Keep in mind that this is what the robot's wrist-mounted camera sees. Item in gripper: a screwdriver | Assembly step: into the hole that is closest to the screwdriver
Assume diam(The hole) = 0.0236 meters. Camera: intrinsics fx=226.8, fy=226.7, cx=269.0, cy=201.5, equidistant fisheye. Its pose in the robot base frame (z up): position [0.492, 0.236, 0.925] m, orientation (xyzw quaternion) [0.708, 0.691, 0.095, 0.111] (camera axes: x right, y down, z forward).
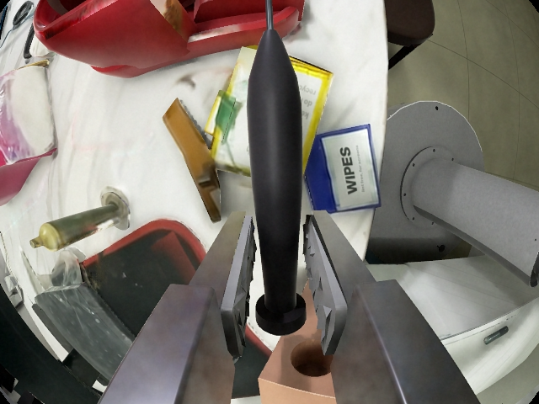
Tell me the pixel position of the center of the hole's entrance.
[314, 357]

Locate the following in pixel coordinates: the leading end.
[281, 320]

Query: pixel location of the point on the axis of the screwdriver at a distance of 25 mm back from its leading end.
[279, 267]

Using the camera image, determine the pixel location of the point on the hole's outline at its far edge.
[315, 339]

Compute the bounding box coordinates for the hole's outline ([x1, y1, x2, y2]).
[290, 339, 338, 376]

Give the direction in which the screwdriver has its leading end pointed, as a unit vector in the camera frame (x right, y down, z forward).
[0.05, 0.95, 0.31]

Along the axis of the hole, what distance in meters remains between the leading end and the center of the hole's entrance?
0.0339 m

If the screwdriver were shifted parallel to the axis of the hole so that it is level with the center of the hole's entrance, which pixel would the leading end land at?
[280, 365]

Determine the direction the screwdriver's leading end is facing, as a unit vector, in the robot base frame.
[1.00, 0.02, -0.02]

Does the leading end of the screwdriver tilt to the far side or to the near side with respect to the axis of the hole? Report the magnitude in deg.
1° to the far side

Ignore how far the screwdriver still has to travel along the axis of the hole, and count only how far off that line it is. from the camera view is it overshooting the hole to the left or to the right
to the left

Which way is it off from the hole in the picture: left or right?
Left

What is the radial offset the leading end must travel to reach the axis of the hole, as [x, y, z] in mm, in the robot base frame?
[0.0, 16.7, -4.2]

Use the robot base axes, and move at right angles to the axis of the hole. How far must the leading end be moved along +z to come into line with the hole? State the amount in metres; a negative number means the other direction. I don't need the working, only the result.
-0.0042

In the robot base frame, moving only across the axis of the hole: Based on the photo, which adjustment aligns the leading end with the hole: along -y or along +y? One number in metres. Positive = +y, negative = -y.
0.0167

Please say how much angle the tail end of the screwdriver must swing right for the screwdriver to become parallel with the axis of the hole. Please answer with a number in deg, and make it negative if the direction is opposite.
1

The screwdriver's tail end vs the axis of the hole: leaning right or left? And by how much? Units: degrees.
1° left

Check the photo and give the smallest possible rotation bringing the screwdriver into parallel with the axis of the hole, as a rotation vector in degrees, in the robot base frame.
[0, -1, -1]

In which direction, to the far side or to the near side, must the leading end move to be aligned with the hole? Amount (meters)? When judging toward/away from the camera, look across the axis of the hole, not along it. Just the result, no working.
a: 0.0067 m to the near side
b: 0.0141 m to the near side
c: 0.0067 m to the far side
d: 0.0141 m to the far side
c

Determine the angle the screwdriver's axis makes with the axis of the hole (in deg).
2

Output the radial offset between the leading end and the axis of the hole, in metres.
0.0172
